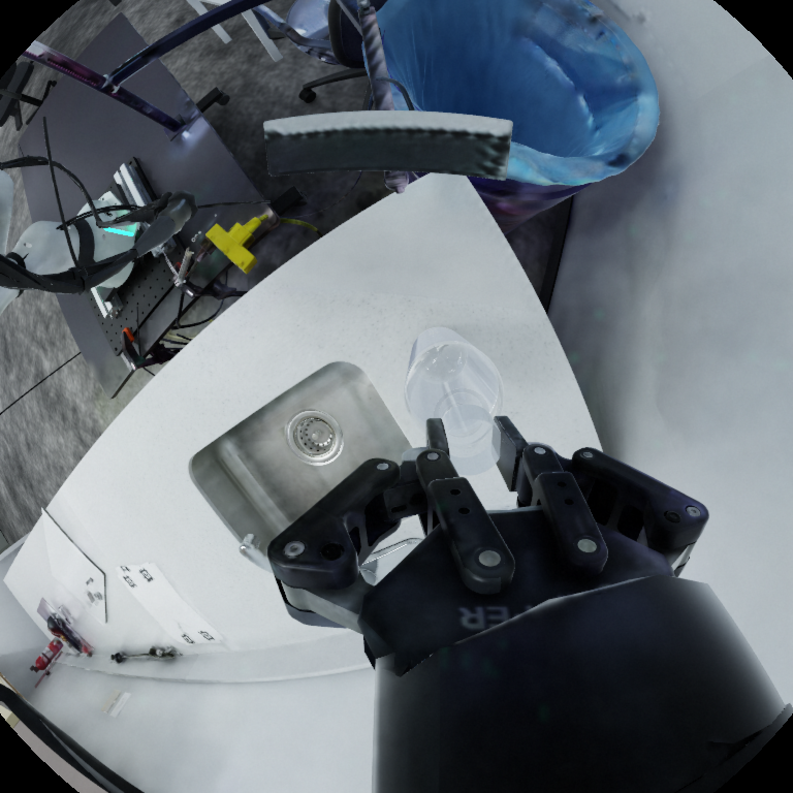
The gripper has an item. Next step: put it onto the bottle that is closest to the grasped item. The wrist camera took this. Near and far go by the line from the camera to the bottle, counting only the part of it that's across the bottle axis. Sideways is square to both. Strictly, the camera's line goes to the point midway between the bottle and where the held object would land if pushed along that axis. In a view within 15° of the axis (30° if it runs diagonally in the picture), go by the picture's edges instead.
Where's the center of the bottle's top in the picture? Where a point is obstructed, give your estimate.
(462, 416)

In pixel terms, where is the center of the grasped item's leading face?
(466, 431)

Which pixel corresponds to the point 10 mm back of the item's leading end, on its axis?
(469, 441)

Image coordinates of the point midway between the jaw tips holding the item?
(466, 433)

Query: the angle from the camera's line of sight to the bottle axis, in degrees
19

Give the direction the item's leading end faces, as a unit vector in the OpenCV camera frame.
[0.02, -0.35, 0.94]

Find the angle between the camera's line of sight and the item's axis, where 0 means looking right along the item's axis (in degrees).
28

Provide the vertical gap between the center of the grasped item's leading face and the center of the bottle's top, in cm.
2.86

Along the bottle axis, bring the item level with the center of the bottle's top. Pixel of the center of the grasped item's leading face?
(460, 414)

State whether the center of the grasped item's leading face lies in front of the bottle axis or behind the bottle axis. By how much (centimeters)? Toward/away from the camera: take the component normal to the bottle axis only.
0.18 cm in front

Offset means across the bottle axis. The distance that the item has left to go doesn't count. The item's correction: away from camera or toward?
Away from the camera.

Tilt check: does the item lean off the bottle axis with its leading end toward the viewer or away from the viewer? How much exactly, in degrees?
6° toward

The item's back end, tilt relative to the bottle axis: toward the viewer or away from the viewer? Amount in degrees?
6° away
